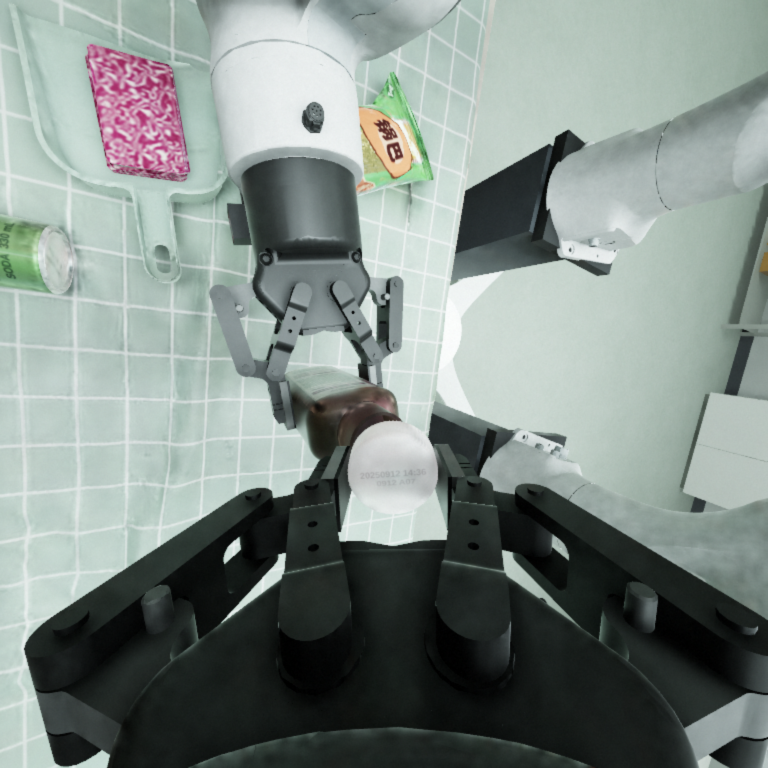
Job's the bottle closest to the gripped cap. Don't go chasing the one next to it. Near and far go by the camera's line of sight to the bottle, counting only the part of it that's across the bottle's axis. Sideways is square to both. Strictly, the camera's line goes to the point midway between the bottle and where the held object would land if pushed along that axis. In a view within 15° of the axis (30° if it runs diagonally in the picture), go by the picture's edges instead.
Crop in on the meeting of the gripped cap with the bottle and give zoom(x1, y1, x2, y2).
zoom(300, 380, 470, 550)
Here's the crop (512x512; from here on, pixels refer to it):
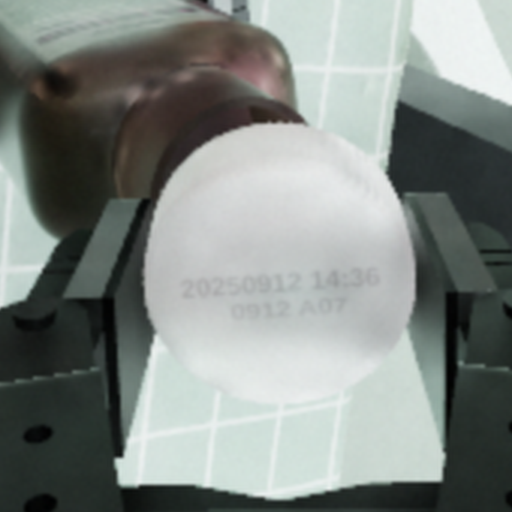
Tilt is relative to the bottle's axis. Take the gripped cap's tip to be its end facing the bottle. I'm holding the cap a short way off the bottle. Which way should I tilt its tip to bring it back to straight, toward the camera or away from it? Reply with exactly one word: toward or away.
toward
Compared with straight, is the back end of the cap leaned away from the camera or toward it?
Toward the camera
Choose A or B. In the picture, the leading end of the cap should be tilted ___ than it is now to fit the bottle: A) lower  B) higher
A
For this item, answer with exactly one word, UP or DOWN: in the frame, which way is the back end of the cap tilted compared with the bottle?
DOWN
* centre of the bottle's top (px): (240, 190)
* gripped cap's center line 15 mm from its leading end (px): (279, 289)
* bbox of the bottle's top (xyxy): [149, 97, 323, 281]
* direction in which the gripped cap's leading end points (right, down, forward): [0.02, -0.26, 0.97]
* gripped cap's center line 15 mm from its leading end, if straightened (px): (324, 279)
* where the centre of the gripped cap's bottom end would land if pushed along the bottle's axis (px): (237, 205)
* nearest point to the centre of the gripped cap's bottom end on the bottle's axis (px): (281, 223)
